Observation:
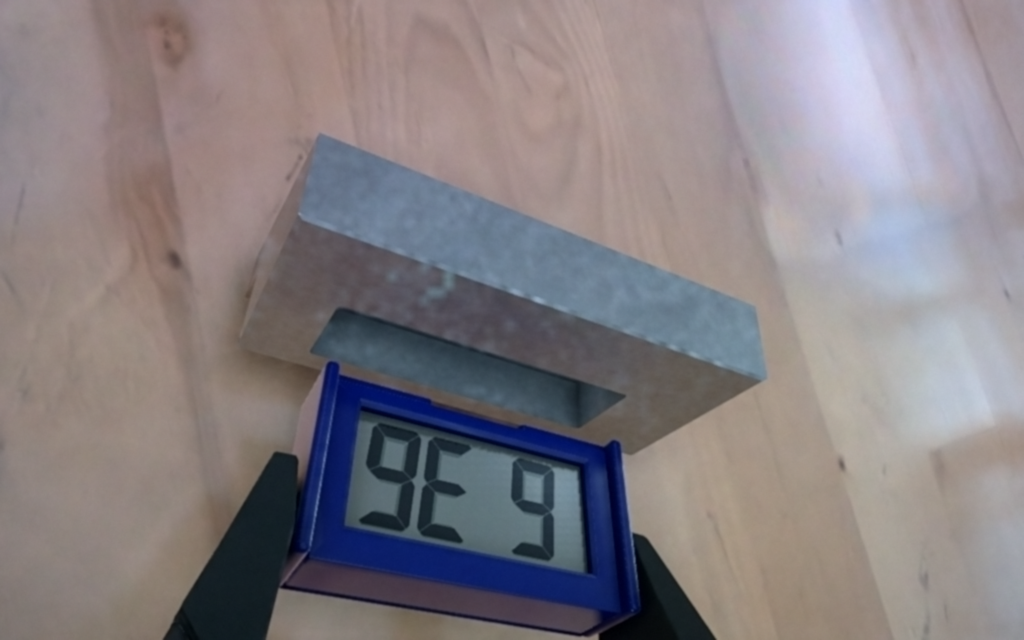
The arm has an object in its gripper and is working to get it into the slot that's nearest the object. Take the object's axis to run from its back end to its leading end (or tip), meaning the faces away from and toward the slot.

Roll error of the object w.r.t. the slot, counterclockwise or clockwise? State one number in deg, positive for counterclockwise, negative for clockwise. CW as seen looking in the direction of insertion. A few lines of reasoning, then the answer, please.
Across its leading end, its midline runs from [314, 382] to [599, 458]
Matched to the slot, that would run from [314, 381] to [598, 459]
So it's rolled about 1° counterclockwise
Final answer: +1
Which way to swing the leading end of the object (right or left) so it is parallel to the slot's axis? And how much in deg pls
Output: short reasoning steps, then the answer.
Leading end at [467, 423]
30 mm back along its center line: [463, 575]
If it were straight, that would be at [455, 580]
The difference has a component of 7.3 px right
At about 5.85 px/mm, that's 7.3 / 5.85 = 1.2 mm
Its back end leans asin(1.2 / 30) = 2° that way, so its leading end points left
Final answer: Right, 2°
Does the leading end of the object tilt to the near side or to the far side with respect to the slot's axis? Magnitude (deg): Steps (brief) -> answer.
Leading end at [467, 423]
30 mm back along its center line: [463, 575]
If it were straight, that would be at [455, 580]
The difference has a component of 5.1 px to the near side
At about 1.55 px/mm, that's 5.1 / 1.55 = 3.3 mm
Its back end leans asin(3.3 / 30) = 6° that way, so its leading end points to the far side
Final answer: Far side, 6°
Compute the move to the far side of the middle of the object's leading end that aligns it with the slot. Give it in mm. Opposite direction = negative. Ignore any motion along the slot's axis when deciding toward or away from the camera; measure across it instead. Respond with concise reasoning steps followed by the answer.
Leading end at [467, 423], slot at [473, 374]
Gap along the axis ≈ 11.8 mm
Pushed straight in, it lands at [471, 370]
Its miss has a component of 4.0 px to the near side
Scale that way ≈ 2.41 px/mm
Offset = 4.0 / 2.41 = 1.7 mm
Final answer: +1.7
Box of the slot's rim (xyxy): [308, 305, 628, 429]
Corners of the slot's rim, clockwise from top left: [338, 305], [628, 395], [578, 429], [308, 352]
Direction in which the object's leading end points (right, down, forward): [-0.01, -0.77, 0.64]
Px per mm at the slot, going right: 4.9
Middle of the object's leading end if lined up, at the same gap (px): [469, 427]
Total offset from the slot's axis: 1.7 mm
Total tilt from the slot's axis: 7°
